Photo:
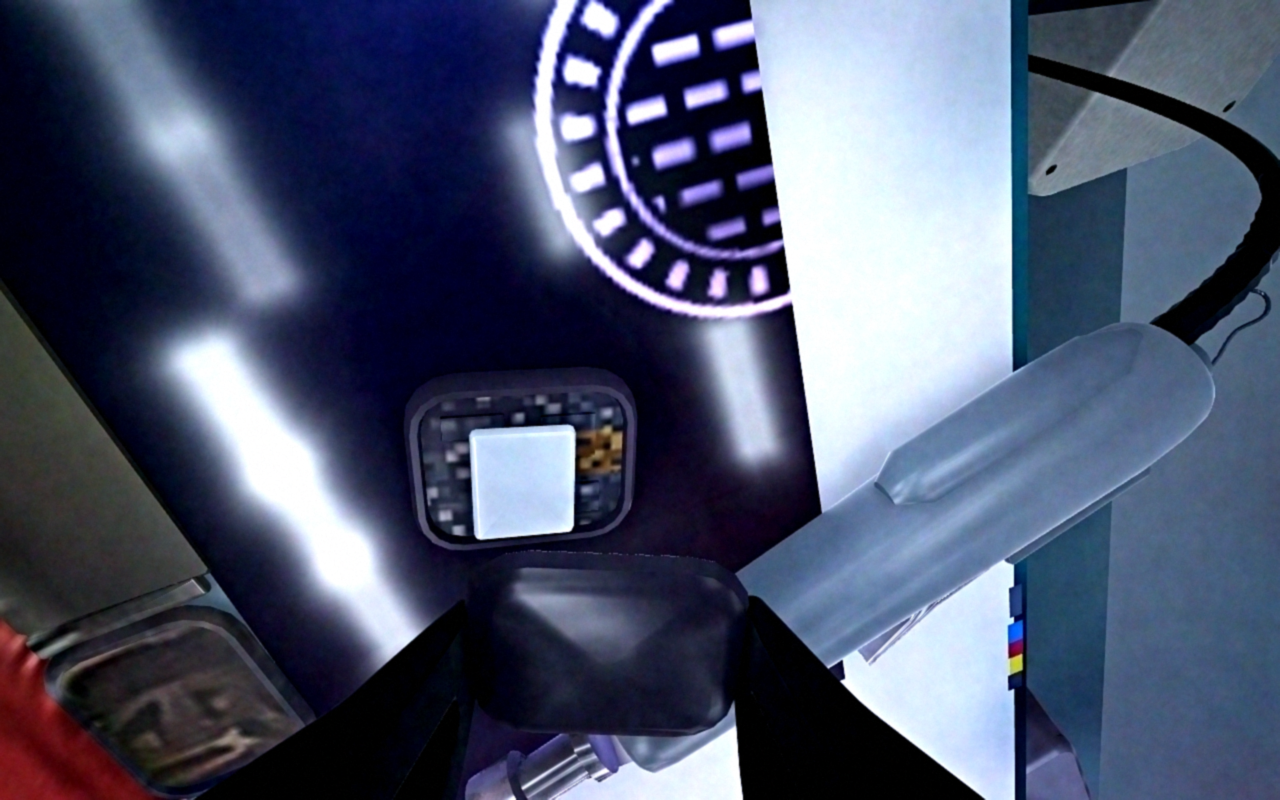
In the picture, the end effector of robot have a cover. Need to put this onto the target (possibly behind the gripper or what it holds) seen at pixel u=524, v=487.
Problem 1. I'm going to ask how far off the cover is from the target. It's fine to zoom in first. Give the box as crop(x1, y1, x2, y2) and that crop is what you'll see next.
crop(410, 280, 930, 800)
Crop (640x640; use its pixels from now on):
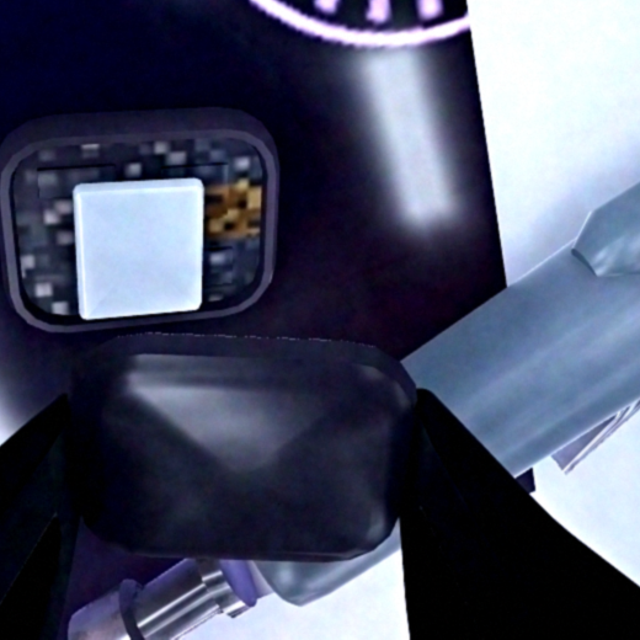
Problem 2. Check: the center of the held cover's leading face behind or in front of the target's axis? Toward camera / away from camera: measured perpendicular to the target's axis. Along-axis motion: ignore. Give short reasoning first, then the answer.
Leading end at (242, 445), target at (141, 255)
Gap along the axis ≈ 35.4 mm
Pushed straight on, it lands at (202, 289)
Its miss has a component of 47.2 px away from the viewer
Scale that way ≈ 5.18 px/mm
Offset = 47.2 / 5.18 = 9.1 mm
So: behind
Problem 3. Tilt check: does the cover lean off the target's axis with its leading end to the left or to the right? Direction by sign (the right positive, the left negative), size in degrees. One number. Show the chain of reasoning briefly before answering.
Leading end at (242, 445)
10 mm back along its center line: (238, 510)
If it were straight, that would be at (258, 508)
The difference has a component of 19.8 px to the left
At about 8.64 px/mm, that's 19.8 / 8.64 = 2.3 mm
Its tail end leans asin(2.3 / 10) = 13° that way, so its leading end points to the right
So: 13
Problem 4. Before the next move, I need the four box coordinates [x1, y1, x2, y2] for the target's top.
[71, 183, 206, 324]
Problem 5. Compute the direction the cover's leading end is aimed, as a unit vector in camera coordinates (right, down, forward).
[0.00, -0.43, 0.90]
